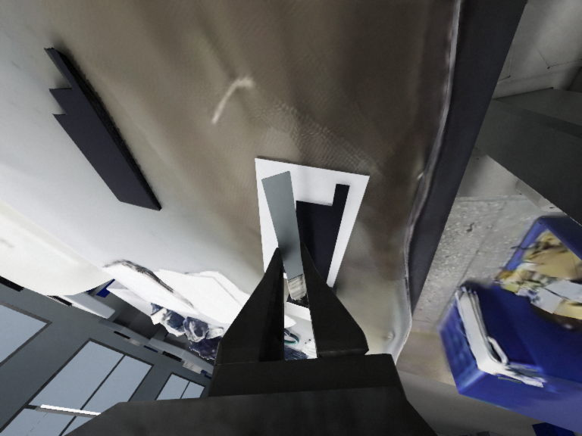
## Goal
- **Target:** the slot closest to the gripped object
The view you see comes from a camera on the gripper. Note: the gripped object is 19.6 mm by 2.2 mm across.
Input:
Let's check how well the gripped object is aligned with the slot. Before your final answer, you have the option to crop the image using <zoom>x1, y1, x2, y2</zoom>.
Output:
<zoom>250, 230, 350, 330</zoom>
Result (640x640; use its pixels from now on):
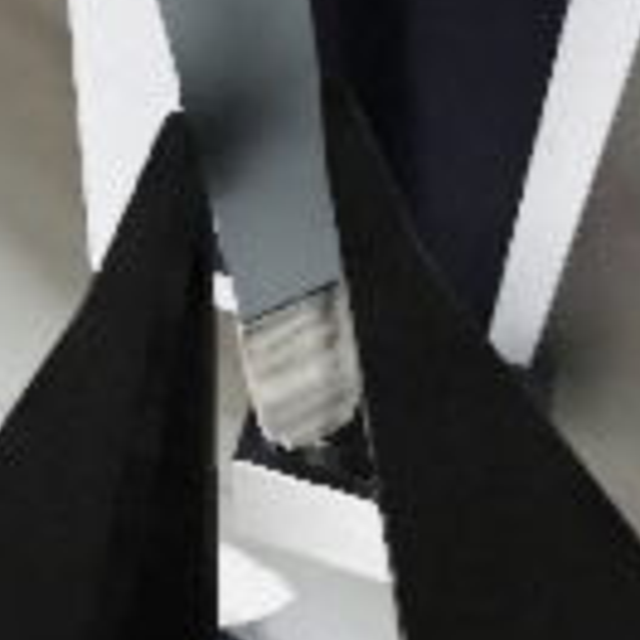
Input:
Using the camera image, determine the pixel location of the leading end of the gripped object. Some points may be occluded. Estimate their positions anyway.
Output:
(319, 432)
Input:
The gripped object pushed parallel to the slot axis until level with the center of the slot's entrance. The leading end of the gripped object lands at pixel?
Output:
(318, 455)
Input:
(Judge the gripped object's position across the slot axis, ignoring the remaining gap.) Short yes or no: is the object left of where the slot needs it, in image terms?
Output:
Yes
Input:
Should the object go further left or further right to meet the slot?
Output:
right
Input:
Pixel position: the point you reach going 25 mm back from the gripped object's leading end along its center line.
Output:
(305, 360)
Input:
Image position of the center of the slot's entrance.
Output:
(329, 456)
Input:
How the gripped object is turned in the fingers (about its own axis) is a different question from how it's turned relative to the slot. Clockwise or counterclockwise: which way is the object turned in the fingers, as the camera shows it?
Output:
counterclockwise
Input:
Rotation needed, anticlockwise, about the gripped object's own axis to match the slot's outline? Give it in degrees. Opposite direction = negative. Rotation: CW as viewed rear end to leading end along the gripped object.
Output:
-40
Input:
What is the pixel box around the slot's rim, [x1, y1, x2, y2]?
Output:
[271, 430, 389, 483]
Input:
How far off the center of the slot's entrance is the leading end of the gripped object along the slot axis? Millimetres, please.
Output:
9 mm
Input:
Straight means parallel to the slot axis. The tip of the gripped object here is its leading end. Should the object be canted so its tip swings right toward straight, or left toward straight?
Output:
Left
